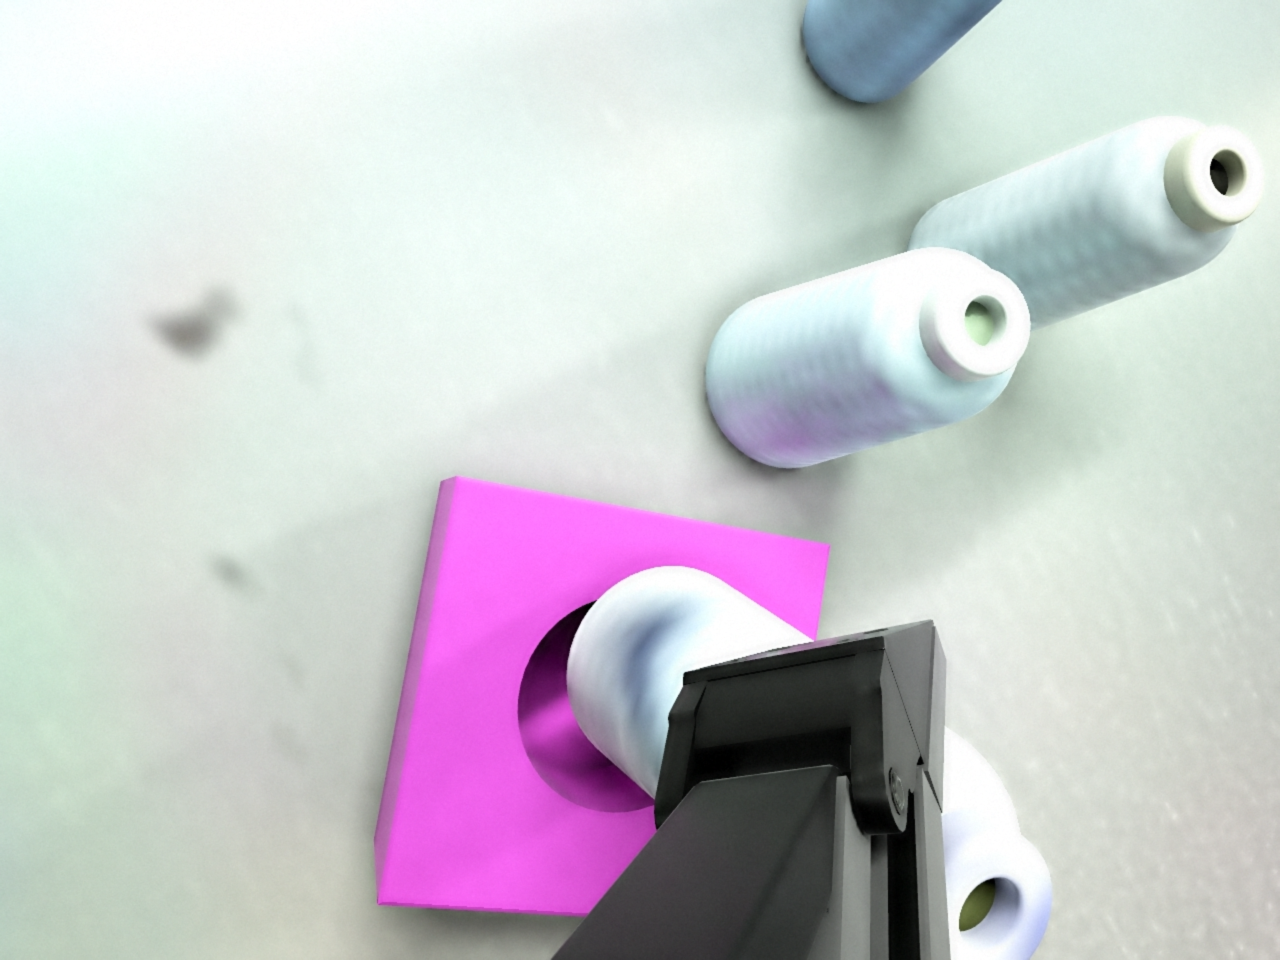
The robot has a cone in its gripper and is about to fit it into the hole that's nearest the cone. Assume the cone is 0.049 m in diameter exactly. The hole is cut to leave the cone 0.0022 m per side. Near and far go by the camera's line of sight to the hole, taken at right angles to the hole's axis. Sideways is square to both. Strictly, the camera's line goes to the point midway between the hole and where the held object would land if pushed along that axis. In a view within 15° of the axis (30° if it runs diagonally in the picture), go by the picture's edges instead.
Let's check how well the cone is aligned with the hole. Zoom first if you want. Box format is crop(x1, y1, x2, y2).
crop(220, 180, 1000, 960)
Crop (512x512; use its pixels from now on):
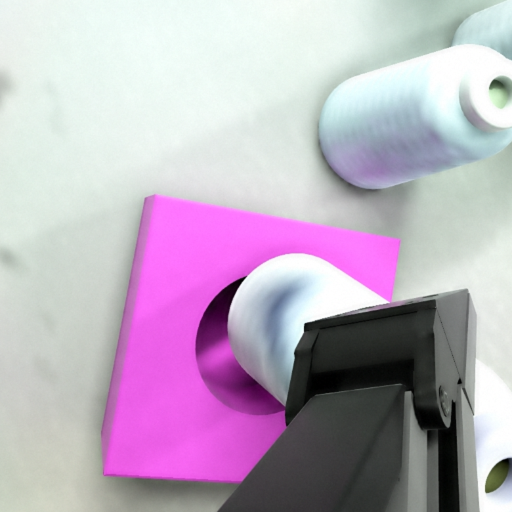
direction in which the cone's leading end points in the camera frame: [-0.34, -0.09, 0.94]
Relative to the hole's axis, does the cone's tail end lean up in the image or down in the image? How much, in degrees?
4 degrees down
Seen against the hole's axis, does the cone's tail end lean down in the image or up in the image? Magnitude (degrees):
4 degrees down
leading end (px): [290, 318]
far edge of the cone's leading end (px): [338, 347]
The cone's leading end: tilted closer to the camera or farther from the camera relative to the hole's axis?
closer
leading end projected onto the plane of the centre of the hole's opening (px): [282, 314]
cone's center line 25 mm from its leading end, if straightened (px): [313, 330]
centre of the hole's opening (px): [265, 343]
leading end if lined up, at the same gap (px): [272, 348]
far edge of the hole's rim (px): [321, 377]
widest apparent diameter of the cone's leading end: 133 px
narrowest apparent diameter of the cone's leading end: 118 px
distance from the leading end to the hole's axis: 1.26 cm
